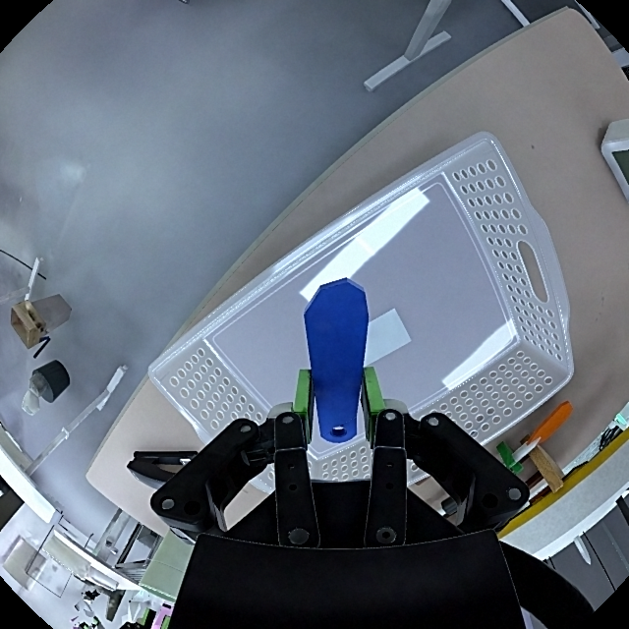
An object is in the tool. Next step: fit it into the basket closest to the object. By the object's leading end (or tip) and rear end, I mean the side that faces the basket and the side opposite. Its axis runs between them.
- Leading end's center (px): (340, 372)
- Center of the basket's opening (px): (391, 388)
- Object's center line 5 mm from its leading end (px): (340, 377)
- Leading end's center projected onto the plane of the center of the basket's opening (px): (339, 362)
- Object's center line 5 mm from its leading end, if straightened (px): (340, 376)
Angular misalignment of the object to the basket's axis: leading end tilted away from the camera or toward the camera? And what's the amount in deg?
Toward, 7 deg
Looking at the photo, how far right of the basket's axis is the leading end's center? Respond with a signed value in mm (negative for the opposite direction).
-28.1
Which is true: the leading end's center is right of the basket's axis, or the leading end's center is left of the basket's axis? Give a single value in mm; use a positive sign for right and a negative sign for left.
-28.1
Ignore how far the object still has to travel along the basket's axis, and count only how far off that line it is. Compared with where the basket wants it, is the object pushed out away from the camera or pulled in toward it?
Pulled in
